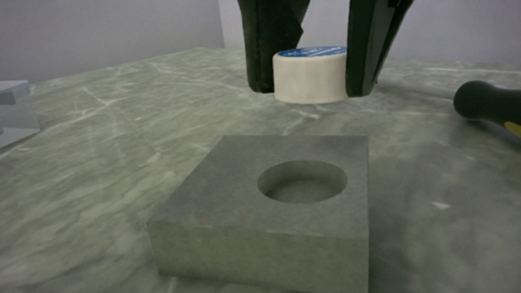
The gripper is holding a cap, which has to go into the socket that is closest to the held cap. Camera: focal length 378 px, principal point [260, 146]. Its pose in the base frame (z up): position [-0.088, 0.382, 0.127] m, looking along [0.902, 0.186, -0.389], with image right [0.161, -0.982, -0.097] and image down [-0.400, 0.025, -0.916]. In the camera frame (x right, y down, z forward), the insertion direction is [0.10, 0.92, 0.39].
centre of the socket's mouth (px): [301, 179]
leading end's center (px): [316, 93]
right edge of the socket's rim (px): [347, 177]
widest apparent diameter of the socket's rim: 91 px
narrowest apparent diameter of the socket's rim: 43 px
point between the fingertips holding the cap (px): [320, 88]
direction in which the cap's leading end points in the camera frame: [0.08, 0.93, 0.35]
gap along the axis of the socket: 25.8 mm
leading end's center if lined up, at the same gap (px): [297, 108]
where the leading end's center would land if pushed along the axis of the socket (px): [318, 158]

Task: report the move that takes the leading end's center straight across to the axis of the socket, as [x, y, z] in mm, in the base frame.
[-17.0, 5.4, 0.0]

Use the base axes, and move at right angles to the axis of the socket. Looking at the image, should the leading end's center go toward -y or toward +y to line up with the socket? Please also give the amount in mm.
5.4 mm +y

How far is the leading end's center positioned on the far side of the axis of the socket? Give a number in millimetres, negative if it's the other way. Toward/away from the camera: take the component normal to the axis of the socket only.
16.6

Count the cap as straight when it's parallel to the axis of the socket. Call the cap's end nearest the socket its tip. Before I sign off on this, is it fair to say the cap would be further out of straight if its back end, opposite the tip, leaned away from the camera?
Yes

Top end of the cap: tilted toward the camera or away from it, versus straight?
Away

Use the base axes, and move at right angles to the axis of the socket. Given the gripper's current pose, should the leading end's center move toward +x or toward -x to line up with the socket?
-x

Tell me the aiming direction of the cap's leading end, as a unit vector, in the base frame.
[-0.04, 0.01, -1.00]
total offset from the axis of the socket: 17.9 mm
